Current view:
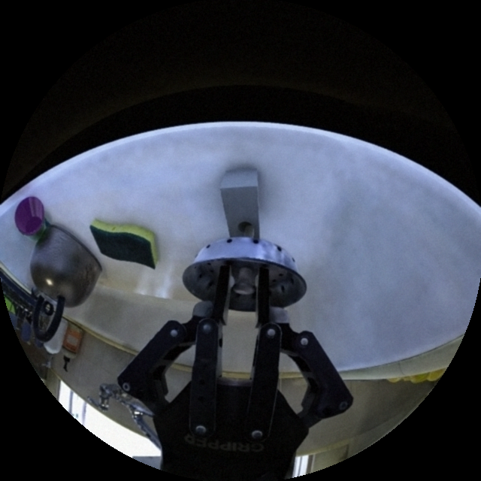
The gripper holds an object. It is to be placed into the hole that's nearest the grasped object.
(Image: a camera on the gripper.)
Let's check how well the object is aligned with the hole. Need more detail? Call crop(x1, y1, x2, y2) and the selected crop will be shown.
crop(200, 180, 300, 280)
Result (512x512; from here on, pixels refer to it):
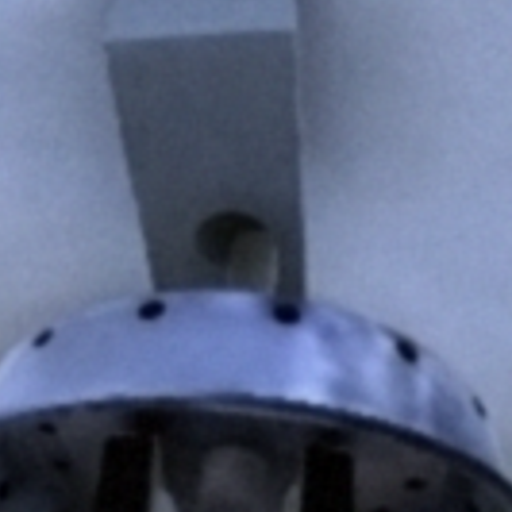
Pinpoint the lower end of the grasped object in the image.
(254, 243)
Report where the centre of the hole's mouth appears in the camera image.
(232, 241)
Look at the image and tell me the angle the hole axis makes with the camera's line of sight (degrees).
43
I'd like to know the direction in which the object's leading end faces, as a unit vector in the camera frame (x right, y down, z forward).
[0.10, -0.75, 0.66]
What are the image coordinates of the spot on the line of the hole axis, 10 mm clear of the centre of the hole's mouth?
(230, 281)
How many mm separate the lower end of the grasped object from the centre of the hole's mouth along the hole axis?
2.3 mm
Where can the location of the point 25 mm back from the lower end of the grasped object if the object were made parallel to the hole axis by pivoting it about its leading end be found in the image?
(250, 355)
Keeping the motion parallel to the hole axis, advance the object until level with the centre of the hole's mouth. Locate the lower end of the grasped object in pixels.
(255, 234)
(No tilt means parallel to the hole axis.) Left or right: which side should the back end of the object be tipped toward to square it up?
Right
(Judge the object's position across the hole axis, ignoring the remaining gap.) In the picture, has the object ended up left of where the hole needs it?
No
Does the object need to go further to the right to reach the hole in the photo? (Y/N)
N
